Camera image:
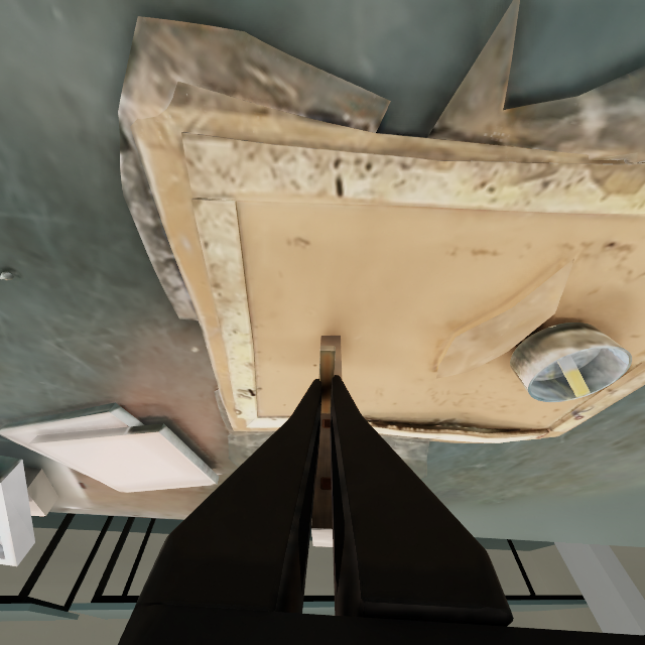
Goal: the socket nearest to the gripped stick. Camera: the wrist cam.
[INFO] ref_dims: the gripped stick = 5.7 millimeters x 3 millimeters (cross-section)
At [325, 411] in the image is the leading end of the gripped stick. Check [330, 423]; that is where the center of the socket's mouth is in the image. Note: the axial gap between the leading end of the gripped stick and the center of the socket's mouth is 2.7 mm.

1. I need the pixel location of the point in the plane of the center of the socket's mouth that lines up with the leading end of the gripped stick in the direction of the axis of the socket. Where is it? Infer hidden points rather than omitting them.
[325, 414]
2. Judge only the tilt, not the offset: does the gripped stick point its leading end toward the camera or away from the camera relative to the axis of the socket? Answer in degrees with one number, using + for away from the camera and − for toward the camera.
1
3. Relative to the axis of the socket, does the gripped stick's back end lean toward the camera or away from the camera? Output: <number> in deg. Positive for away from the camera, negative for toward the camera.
-1
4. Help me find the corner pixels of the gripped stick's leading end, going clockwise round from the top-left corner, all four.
[319, 408], [331, 408], [331, 414], [319, 413]
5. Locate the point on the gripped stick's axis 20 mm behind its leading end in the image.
[326, 386]
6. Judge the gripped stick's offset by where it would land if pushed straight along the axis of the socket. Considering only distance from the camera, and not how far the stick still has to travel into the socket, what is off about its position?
It is too far from the camera
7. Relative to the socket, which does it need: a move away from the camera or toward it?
toward
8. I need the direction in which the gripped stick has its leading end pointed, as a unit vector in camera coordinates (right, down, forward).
[-0.01, 0.75, 0.66]
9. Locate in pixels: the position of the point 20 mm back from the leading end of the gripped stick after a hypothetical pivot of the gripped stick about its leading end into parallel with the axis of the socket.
[326, 385]
